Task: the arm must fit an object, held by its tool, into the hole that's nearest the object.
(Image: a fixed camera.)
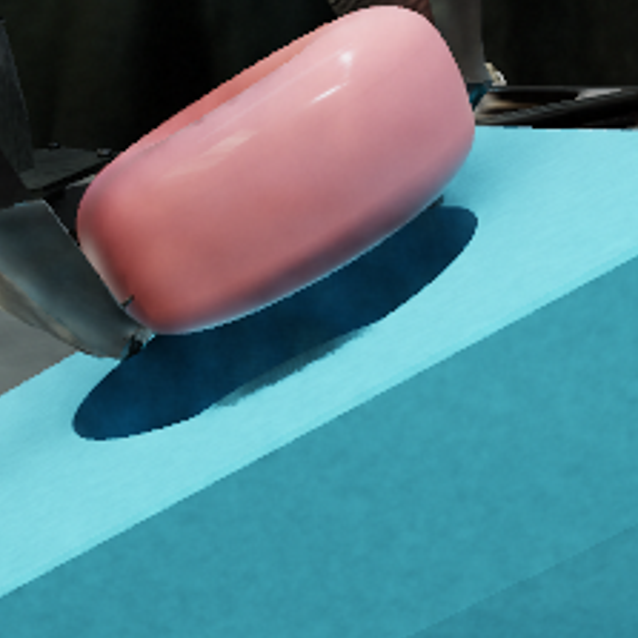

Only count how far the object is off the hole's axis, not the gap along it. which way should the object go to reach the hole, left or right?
left
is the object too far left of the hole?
no
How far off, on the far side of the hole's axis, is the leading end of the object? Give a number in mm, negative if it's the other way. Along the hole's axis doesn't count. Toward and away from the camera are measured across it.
15.9
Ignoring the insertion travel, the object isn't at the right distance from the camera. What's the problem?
It's too far from the camera.
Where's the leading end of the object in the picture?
(305, 249)
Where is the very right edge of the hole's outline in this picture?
(470, 210)
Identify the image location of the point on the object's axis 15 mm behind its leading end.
(259, 163)
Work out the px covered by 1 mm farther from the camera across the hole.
1.6
